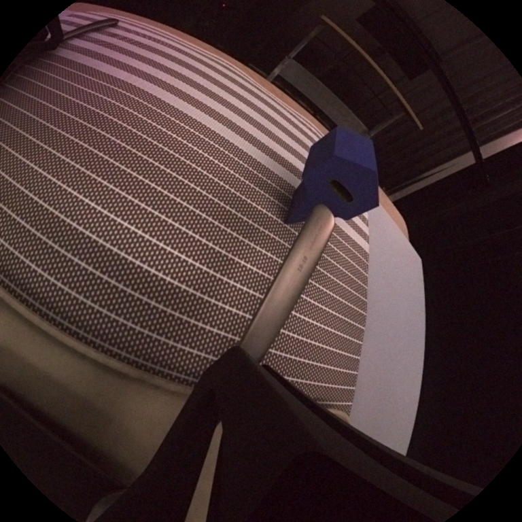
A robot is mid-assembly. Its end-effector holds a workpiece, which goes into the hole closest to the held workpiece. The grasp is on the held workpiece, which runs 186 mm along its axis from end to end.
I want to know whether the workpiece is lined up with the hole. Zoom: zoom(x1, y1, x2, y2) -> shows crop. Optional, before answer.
zoom(210, 140, 430, 360)
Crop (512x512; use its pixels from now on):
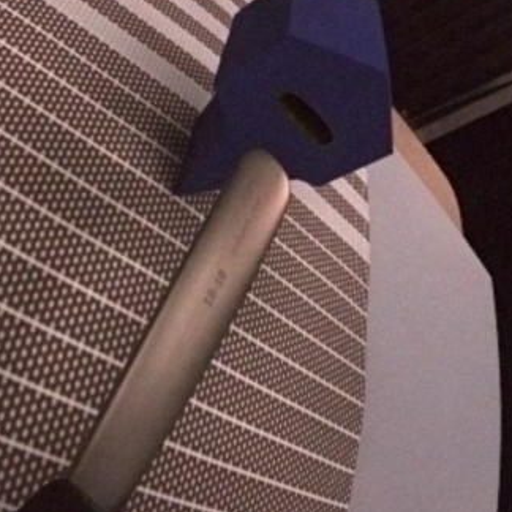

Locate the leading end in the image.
(275, 162)

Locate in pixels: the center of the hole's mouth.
(306, 119)

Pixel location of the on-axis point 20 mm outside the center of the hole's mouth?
(299, 183)

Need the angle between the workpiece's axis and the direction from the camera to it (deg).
41°

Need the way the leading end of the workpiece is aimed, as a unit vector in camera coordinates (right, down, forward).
[0.49, -0.72, 0.48]

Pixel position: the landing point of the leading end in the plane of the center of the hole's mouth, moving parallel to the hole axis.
(283, 106)

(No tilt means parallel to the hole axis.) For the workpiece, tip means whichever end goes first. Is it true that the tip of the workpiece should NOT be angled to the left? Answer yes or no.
no

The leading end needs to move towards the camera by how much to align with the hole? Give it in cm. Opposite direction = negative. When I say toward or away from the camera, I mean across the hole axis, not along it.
-0.25

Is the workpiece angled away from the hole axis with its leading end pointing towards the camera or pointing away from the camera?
away

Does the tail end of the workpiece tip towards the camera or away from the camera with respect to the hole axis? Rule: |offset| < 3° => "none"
towards
